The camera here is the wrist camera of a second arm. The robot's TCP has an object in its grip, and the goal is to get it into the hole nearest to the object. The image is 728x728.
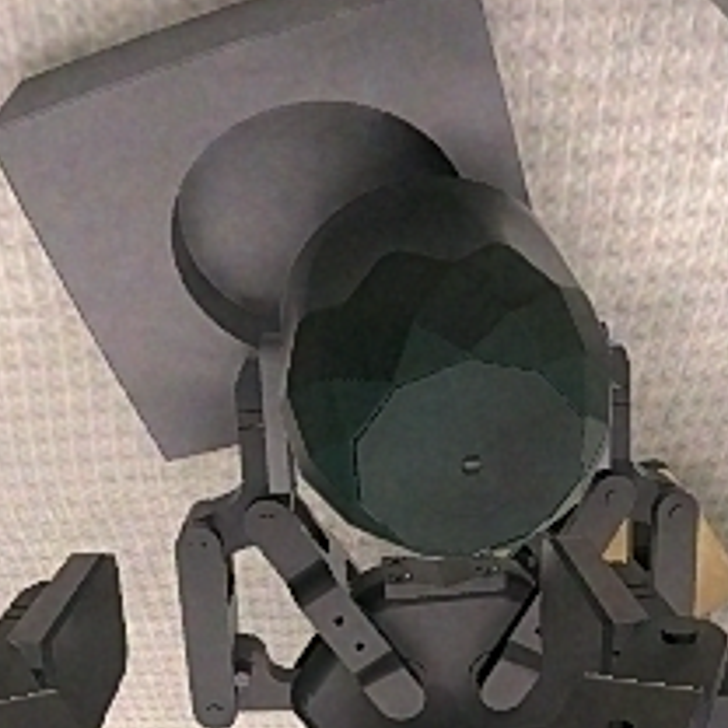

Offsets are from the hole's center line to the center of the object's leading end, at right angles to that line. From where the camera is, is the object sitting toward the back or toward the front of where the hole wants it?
back

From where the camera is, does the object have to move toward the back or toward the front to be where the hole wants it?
front

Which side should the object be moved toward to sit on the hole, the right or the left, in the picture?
left

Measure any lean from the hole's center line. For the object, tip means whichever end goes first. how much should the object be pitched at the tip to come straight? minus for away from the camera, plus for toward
+11°

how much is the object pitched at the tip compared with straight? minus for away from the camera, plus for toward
-11°

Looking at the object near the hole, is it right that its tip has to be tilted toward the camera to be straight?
Yes
